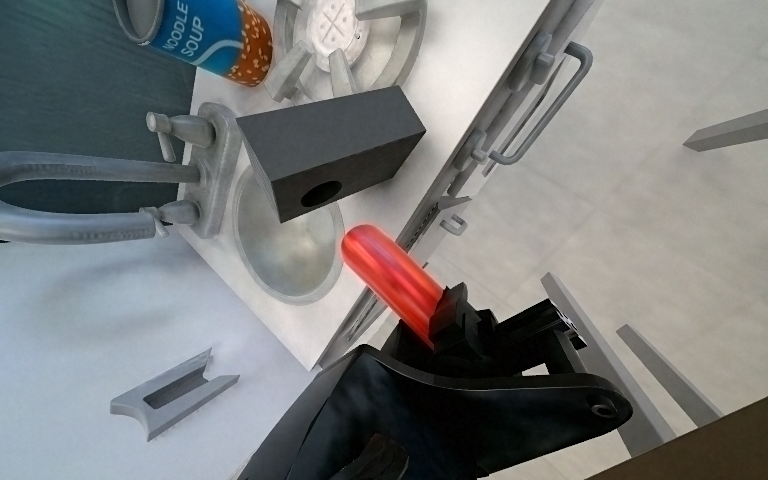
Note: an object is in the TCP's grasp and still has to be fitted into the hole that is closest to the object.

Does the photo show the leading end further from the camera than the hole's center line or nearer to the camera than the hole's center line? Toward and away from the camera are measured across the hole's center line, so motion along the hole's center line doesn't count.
nearer
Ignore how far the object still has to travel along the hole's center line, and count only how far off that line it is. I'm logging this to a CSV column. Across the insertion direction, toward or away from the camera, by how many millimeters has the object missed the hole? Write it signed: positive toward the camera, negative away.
12.7
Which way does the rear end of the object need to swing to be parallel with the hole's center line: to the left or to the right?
left
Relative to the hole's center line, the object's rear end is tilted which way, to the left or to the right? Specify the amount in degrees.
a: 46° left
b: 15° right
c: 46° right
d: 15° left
b
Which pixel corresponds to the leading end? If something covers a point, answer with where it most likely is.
[348, 232]
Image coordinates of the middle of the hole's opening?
[321, 194]
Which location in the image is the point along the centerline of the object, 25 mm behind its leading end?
[382, 265]
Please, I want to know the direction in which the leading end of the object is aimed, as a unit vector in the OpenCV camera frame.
[-0.71, -0.70, 0.03]
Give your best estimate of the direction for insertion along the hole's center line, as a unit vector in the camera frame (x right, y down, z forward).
[-0.50, -0.86, 0.06]
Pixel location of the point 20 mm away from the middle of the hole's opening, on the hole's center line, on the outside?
[338, 223]
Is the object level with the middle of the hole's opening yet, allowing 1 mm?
no
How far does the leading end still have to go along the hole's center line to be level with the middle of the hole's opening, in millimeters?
29.3 mm
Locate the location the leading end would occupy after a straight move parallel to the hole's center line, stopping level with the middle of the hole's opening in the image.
[321, 184]
